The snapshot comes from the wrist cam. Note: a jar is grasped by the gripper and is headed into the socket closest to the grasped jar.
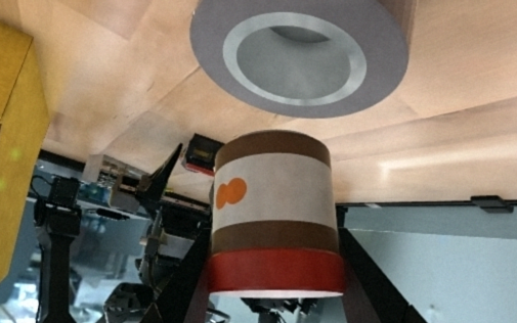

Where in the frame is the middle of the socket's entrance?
(291, 68)

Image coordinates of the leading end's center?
(271, 157)

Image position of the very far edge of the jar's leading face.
(268, 179)

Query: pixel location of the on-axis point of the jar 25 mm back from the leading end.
(273, 218)

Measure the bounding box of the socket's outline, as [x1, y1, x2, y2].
[236, 25, 350, 99]

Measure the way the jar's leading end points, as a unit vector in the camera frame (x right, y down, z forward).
[0.01, -0.94, 0.33]

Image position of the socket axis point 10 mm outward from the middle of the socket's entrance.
(286, 90)

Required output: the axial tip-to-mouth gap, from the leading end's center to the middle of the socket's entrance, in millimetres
39.3

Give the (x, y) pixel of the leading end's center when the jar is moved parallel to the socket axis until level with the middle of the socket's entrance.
(292, 68)

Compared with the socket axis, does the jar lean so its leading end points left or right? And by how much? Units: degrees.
13 degrees left

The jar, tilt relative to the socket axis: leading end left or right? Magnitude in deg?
13 degrees left

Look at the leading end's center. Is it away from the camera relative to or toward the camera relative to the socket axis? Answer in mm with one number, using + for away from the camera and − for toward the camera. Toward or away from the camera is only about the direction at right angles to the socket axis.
0.0

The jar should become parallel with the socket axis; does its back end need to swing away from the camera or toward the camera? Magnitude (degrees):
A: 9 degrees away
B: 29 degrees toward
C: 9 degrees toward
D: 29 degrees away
A

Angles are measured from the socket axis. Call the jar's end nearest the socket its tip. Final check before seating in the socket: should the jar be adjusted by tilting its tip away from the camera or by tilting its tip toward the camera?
It should be adjusted by tilting its tip 9° toward the camera.
